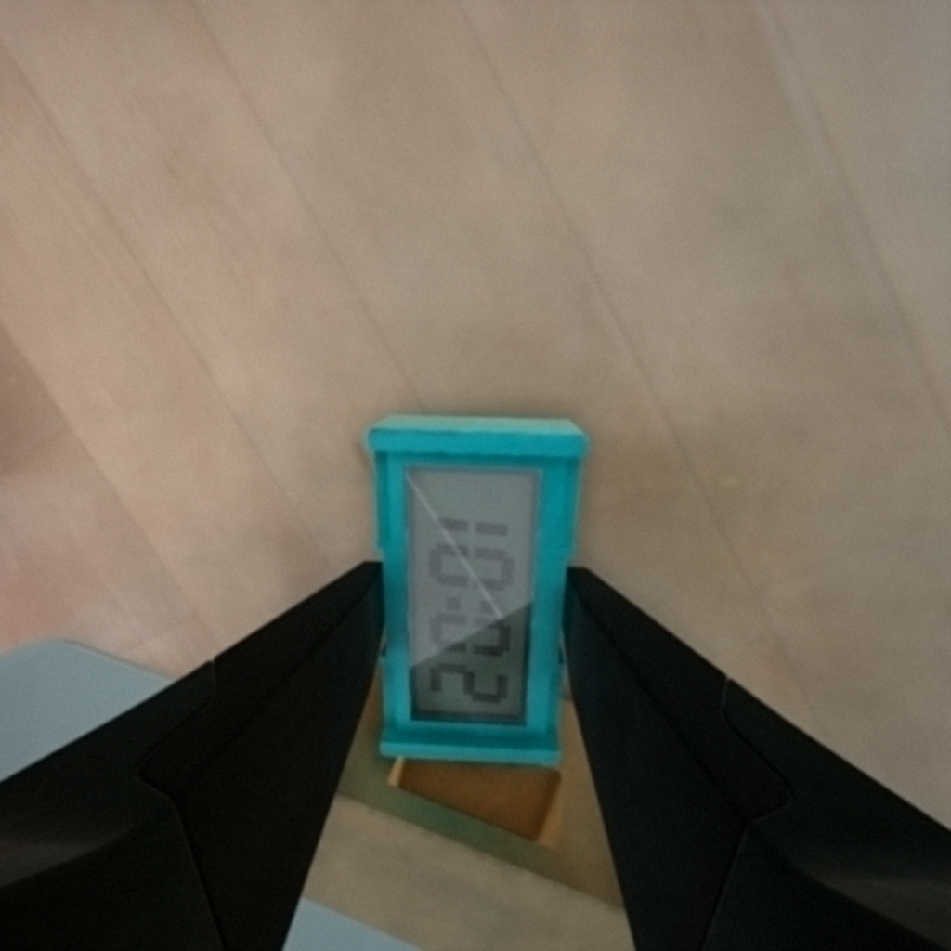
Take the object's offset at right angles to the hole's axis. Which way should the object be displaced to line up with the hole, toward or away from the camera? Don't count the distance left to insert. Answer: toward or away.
toward
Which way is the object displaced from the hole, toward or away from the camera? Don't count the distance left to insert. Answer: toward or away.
away
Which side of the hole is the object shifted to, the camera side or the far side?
The far side, 1.7 mm.
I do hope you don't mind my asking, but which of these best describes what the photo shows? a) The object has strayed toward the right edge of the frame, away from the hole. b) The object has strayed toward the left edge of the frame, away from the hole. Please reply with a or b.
b
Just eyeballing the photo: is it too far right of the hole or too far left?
It's too far left.
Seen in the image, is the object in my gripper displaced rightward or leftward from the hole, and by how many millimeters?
Leftward, 4.8 mm
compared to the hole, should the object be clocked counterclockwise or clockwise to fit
clockwise
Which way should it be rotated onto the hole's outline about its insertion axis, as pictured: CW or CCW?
CW
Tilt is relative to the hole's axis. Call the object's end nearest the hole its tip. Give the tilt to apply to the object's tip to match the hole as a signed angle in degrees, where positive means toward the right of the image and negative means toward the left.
-13°
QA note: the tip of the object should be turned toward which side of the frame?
Left
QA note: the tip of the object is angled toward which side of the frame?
Right
